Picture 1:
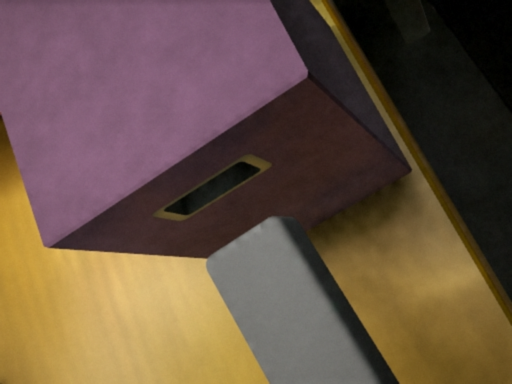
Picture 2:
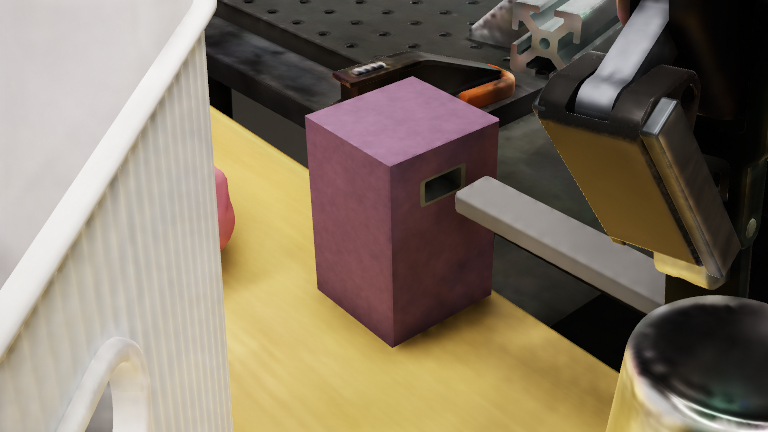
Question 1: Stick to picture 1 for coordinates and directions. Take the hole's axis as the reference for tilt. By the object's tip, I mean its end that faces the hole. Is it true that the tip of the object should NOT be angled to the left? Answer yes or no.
yes
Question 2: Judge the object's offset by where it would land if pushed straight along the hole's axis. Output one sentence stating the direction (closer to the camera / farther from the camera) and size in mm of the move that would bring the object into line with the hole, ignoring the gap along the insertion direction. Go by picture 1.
Move it 1.8 mm farther from the camera.
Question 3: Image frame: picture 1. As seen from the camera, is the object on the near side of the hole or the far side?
near
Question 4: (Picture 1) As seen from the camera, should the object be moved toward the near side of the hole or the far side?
far
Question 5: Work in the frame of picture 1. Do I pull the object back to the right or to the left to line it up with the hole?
left
